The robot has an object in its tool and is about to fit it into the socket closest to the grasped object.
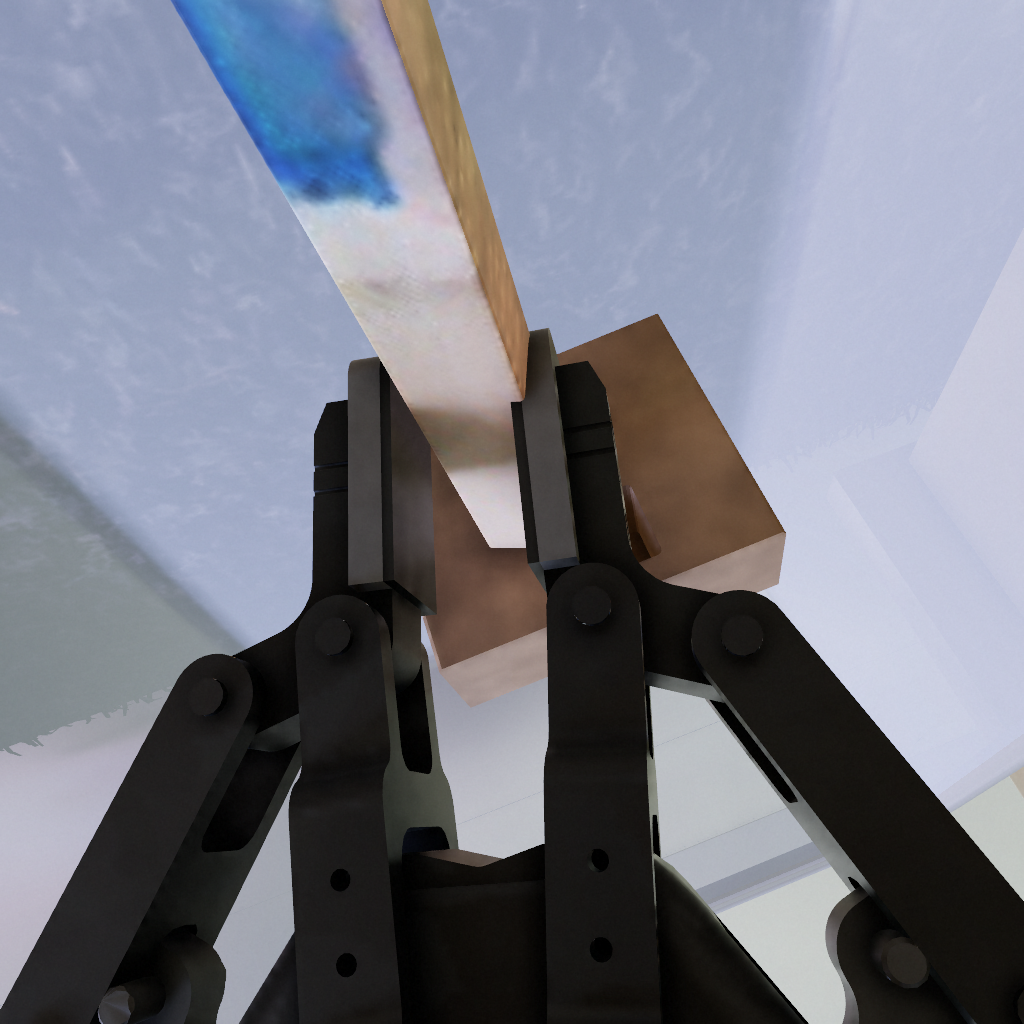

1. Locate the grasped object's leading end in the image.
[534, 522]

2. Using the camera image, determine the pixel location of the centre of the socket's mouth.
[592, 538]

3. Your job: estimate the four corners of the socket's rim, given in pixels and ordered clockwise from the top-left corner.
[525, 525], [629, 483], [663, 552], [553, 596]

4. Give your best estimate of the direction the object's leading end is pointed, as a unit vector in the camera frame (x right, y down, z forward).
[0.20, 0.42, 0.89]

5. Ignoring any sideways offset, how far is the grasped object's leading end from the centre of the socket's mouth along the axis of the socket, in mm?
3.4 mm

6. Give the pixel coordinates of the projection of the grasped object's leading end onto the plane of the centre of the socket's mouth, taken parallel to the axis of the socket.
[537, 529]

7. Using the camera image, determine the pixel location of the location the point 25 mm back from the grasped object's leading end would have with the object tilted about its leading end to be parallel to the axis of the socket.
[509, 458]

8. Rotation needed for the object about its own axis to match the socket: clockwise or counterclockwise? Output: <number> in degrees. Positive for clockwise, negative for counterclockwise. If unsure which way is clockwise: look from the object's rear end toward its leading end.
-24

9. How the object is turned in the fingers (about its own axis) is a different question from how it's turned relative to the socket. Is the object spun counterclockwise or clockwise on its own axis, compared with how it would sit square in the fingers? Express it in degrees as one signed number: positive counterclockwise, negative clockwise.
-8

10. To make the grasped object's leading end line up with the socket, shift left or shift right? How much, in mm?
10.1 mm right

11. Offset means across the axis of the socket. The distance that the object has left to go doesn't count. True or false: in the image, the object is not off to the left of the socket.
False

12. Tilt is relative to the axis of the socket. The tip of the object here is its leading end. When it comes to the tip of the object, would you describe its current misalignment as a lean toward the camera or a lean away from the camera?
Away

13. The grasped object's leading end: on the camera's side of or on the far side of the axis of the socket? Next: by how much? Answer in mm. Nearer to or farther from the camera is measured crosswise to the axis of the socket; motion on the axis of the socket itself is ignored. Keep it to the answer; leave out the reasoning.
6.1 mm to the far side

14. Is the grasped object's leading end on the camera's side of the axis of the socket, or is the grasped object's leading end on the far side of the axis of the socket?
Far side

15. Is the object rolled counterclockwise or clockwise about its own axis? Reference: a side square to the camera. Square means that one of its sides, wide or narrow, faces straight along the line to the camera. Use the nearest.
Clockwise
